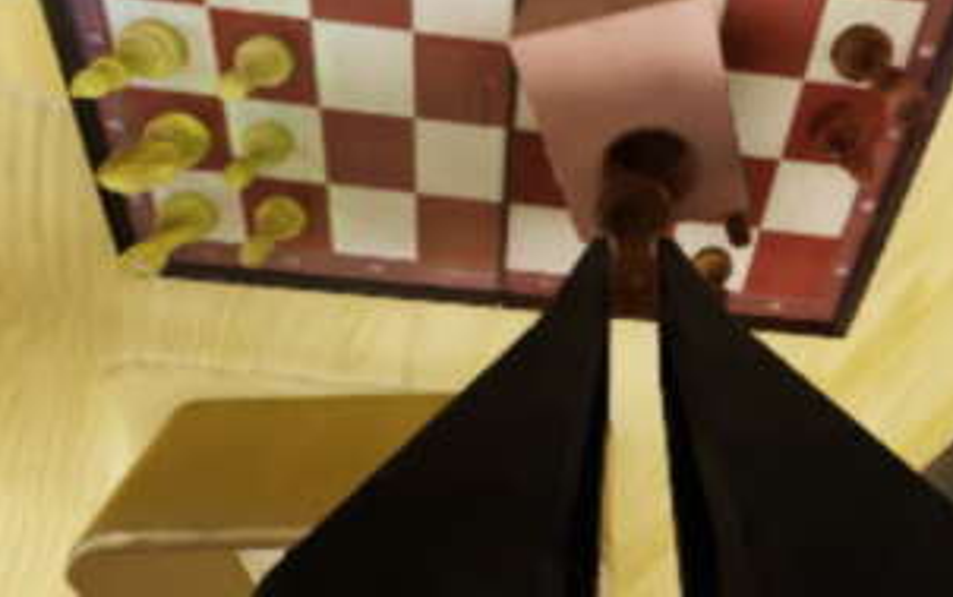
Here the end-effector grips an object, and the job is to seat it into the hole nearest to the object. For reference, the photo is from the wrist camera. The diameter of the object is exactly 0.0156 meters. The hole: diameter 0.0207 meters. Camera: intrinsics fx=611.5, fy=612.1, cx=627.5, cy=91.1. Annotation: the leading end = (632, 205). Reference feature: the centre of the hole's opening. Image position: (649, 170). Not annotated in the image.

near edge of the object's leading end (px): (630, 173)
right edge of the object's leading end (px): (670, 203)
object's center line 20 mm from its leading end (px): (633, 274)
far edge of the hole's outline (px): (651, 209)
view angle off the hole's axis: 34 degrees
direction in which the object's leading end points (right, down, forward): [-0.01, -0.43, 0.90]
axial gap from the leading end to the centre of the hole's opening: 8.4 mm
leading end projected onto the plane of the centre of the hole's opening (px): (631, 181)
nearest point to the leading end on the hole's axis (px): (651, 193)
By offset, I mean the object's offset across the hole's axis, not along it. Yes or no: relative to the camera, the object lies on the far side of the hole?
Yes
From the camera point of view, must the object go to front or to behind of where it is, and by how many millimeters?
To front, 2.6 mm
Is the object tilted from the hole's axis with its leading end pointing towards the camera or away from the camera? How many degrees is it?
away, 1 degree
